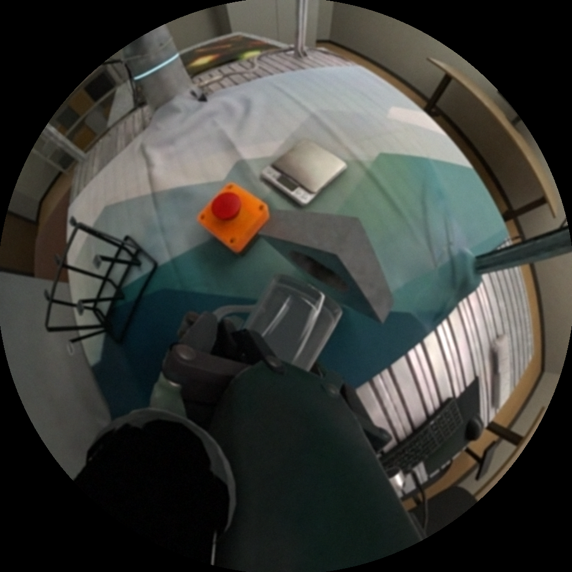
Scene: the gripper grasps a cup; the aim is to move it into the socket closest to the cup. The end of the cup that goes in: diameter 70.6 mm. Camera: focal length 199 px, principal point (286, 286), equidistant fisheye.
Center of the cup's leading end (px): (307, 294)
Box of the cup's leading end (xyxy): [273, 272, 342, 314]
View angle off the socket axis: 77 deg
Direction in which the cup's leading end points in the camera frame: [0.50, -0.84, 0.21]
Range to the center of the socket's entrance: 19.9 cm
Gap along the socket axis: 26.3 mm
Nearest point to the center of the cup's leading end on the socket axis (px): (303, 294)
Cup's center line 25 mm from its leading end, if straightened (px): (292, 318)
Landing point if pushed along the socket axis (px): (322, 270)
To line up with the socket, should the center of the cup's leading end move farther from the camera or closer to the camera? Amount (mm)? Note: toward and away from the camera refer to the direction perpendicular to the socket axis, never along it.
Unclear from this view: somewhere between 2.0 mm farther and 21.0 mm farther. A closer look or another angle would help.
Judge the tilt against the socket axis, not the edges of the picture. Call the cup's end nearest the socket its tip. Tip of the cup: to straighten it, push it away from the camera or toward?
Toward
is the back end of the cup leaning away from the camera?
no
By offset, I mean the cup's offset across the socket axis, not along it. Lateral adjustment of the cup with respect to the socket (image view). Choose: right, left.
Left
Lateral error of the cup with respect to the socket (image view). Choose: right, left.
Right
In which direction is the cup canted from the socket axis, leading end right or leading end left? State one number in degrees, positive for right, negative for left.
-3
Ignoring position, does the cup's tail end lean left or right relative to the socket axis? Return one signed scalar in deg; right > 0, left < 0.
3
